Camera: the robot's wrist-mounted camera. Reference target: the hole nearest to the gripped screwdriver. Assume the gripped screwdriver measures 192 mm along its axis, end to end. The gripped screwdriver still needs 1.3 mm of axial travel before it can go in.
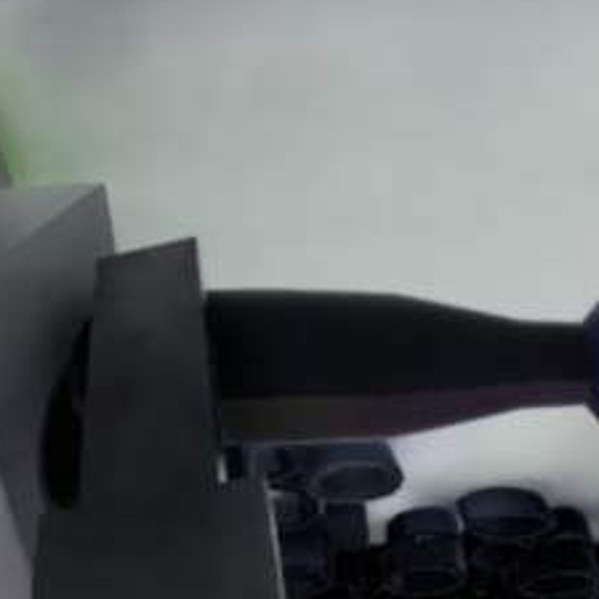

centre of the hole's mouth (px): [87, 435]
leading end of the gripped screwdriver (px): [96, 367]
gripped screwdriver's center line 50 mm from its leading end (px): [379, 368]
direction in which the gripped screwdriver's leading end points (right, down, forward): [-0.92, 0.01, 0.40]
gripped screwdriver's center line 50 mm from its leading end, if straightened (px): [379, 388]
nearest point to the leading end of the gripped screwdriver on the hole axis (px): [93, 436]
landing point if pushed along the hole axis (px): [89, 367]
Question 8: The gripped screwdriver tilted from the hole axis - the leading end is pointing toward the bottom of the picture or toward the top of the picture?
down
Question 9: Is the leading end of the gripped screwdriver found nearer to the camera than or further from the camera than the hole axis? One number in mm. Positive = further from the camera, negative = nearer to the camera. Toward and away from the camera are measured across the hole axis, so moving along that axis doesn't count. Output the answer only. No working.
-1
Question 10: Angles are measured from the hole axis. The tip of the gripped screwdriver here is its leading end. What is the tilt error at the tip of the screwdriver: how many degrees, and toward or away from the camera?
2° away from the camera
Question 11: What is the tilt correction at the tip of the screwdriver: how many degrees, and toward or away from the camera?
2° toward the camera
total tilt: 4°
